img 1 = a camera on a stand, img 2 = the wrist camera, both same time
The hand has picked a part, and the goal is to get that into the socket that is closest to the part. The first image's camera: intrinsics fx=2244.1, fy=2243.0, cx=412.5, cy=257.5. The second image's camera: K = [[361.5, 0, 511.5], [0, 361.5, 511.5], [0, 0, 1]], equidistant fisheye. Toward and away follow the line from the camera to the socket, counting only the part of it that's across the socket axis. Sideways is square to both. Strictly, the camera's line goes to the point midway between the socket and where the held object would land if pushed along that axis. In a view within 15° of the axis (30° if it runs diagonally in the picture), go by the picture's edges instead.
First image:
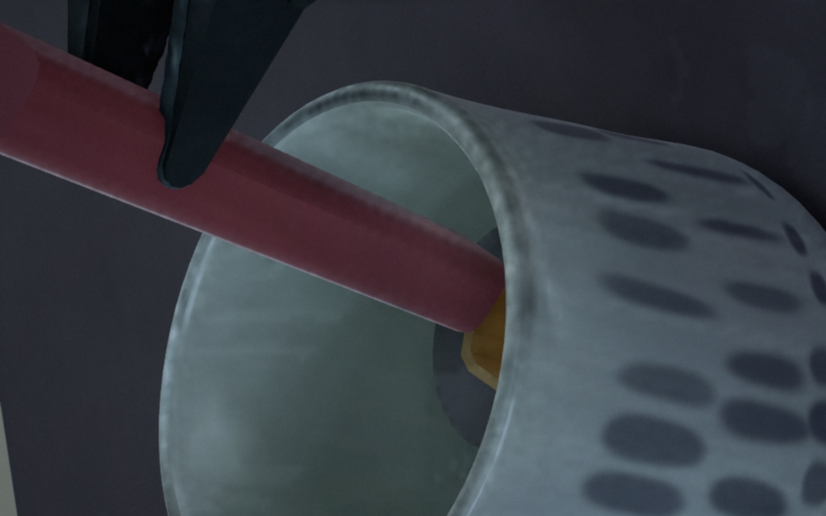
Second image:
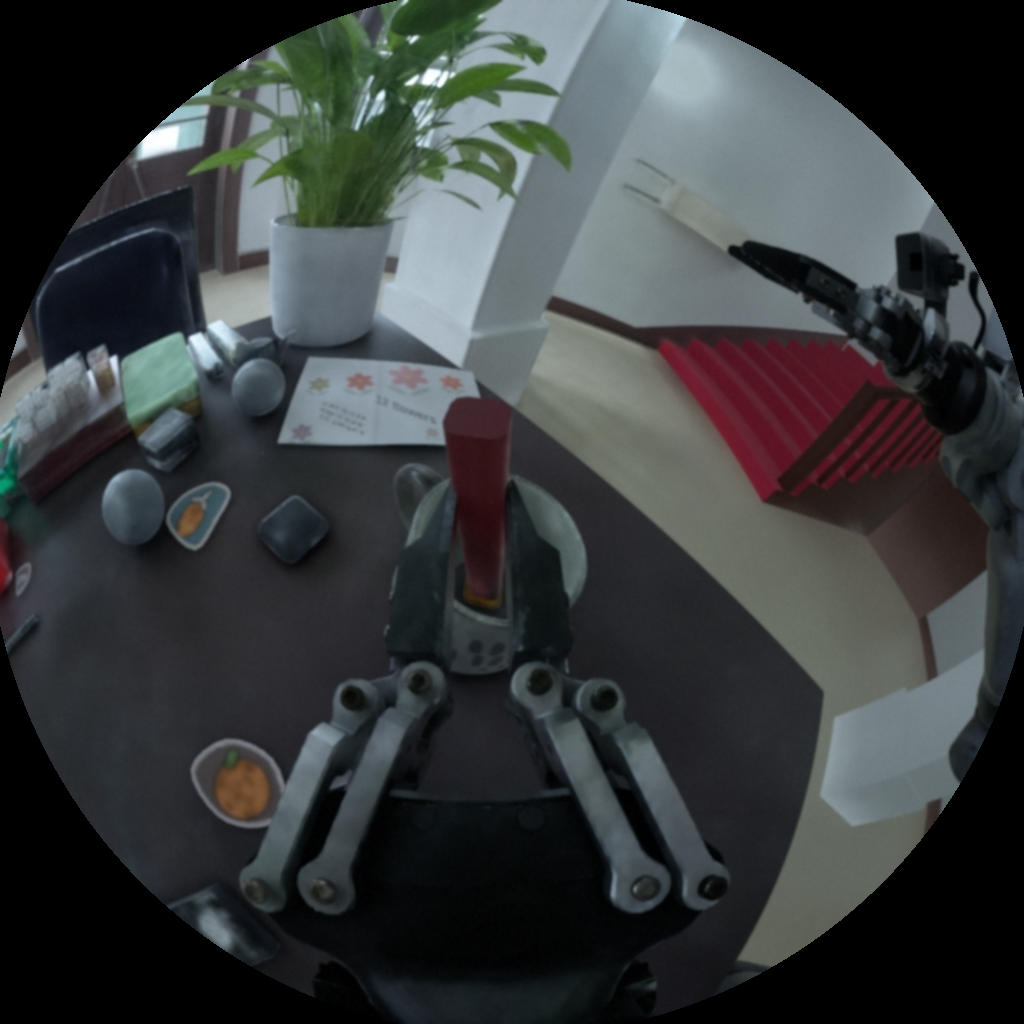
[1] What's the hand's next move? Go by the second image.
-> Swing the part's back end 11 deg right and 13 deg farther from the camera, pivoting on its leading end. Twist it 5 deg counterclockwise, as seen from its back end. Shift the part 7.5 mm farther from the camera. Then guide it straight in.

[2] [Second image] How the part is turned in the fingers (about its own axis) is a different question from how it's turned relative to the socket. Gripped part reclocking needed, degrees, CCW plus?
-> +12°

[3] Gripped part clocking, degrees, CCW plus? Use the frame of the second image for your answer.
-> -12°
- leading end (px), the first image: (460, 282)
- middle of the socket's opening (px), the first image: (511, 332)
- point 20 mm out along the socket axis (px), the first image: (429, 310)
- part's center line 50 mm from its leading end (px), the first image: (297, 213)
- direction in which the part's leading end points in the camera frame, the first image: [0.52, 0.22, 0.82]
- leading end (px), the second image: (485, 586)
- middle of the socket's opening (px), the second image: (483, 590)
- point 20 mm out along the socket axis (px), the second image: (493, 575)
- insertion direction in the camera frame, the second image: [-0.32, 0.59, 0.75]
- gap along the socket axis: 18.4 mm
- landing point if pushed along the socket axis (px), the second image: (477, 599)
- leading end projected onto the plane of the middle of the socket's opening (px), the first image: (536, 303)

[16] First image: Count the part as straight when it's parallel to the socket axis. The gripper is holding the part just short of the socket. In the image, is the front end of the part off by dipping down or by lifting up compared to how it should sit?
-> down

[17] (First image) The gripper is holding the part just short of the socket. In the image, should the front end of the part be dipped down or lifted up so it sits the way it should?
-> up
